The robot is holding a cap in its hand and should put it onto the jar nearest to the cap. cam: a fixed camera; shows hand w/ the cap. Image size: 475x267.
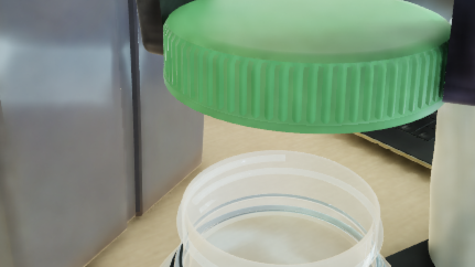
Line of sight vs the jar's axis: 55 degrees

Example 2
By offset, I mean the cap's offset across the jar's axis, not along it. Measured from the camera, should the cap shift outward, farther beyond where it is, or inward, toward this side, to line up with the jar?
Outward

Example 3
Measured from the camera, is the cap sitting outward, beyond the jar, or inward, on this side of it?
Inward
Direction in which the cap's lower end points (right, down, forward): [-0.01, 0.94, 0.34]
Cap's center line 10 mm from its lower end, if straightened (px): (306, 25)
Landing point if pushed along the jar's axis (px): (298, 205)
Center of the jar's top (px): (280, 198)

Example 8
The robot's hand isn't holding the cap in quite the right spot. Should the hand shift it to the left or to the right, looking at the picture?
It should shift it to the left.
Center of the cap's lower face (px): (304, 70)
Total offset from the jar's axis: 5 mm
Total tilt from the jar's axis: 1 degree
